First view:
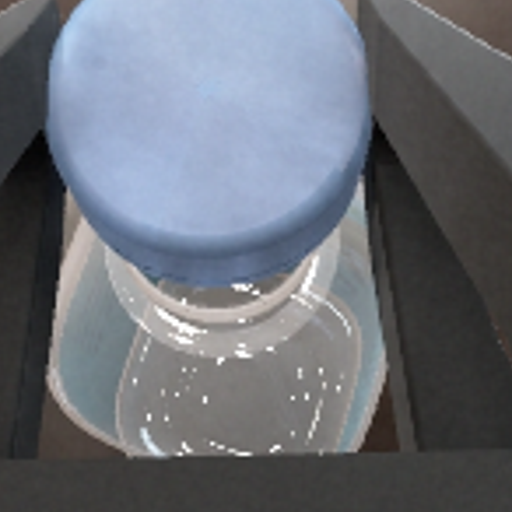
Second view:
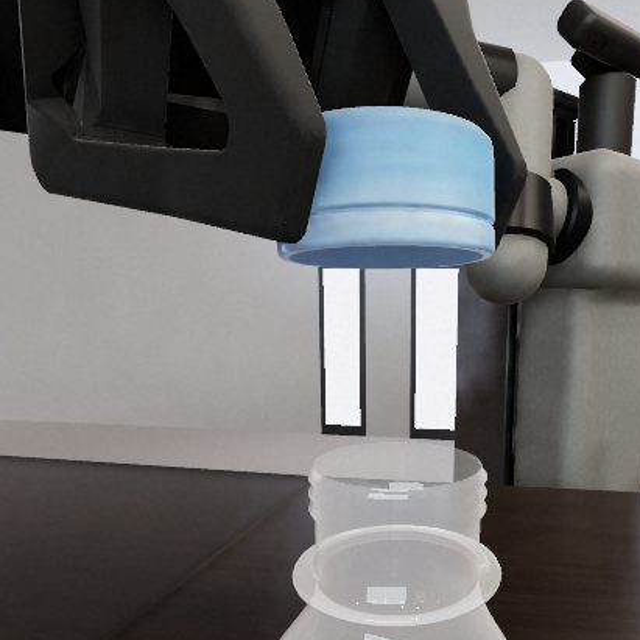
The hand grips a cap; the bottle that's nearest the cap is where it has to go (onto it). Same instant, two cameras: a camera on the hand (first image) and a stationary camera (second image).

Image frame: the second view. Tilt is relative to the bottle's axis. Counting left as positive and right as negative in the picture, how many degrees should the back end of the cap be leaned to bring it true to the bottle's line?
-2°

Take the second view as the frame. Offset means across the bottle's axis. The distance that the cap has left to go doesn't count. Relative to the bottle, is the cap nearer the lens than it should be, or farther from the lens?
Farther

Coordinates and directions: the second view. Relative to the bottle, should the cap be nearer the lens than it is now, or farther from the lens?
Nearer

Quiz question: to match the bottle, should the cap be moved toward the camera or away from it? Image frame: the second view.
Toward it

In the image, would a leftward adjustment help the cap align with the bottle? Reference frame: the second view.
No

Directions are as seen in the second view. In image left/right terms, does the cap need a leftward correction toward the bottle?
No

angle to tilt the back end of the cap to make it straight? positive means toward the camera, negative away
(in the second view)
+2°
